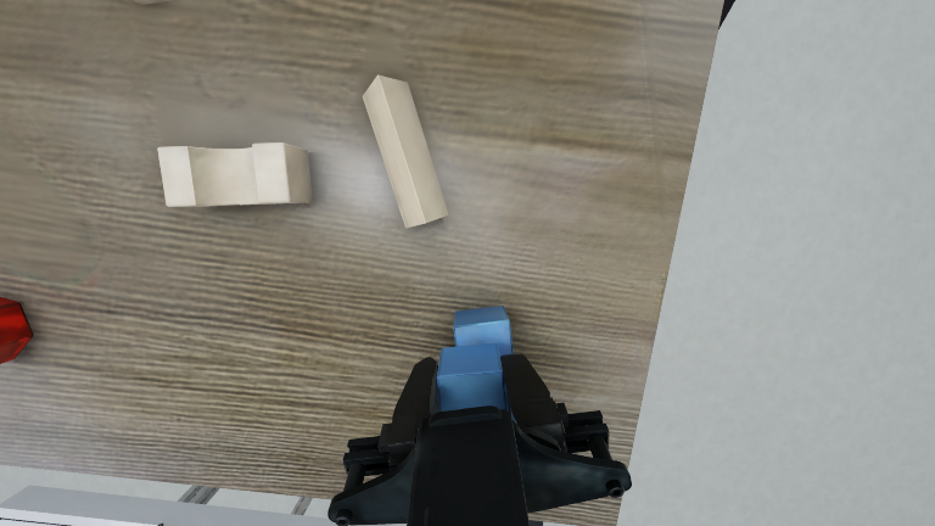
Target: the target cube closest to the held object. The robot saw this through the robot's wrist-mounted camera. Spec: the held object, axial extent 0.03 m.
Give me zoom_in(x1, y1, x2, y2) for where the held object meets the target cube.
zoom_in(400, 290, 550, 440)
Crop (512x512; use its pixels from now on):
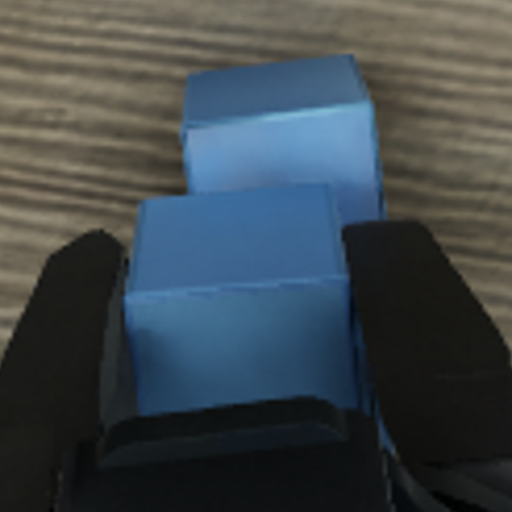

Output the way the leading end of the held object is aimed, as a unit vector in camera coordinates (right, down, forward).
[0.00, -0.22, 0.98]

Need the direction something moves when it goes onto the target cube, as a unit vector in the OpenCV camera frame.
[0.00, -0.16, 0.99]

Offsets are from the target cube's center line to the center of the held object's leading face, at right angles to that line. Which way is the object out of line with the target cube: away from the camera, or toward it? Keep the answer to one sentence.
It is out of line away from the camera.

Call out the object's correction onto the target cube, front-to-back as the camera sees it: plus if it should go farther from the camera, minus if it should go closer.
-8.7 mm

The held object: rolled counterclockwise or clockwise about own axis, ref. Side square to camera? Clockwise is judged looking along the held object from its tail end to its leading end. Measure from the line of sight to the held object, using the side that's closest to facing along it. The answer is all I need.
counterclockwise

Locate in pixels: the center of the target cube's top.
(287, 208)

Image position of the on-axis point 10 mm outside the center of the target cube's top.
(290, 234)

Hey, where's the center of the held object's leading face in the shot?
(244, 273)

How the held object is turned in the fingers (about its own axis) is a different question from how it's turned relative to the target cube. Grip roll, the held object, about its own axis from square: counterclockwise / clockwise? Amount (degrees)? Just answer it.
1° clockwise

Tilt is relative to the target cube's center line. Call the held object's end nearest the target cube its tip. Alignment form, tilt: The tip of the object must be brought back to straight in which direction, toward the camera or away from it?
The tip must be brought back 4° away from the camera.

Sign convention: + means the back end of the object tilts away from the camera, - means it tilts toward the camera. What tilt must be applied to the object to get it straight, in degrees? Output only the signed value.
-4

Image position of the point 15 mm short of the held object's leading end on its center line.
(245, 326)

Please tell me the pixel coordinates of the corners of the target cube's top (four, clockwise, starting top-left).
(176, 125), (374, 100), (396, 289), (202, 312)

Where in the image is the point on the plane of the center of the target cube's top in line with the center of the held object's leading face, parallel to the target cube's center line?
(244, 265)
